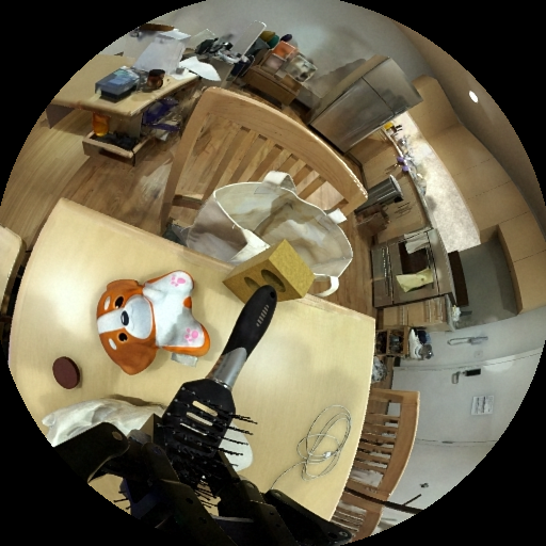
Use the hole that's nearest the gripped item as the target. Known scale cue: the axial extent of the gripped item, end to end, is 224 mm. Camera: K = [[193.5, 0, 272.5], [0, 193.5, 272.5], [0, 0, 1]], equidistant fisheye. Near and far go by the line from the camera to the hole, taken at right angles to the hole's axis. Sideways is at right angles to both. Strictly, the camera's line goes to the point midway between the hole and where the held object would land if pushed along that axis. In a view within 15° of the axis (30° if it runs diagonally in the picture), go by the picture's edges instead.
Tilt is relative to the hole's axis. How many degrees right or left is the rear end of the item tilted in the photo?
6° right.

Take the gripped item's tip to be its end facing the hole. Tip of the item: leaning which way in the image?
Left

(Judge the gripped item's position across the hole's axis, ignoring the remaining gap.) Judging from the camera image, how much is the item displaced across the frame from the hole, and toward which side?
3 mm toward the right

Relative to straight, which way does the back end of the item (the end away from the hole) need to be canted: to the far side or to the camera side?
Far side

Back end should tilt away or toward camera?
away

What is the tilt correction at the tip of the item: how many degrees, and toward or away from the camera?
13° toward the camera
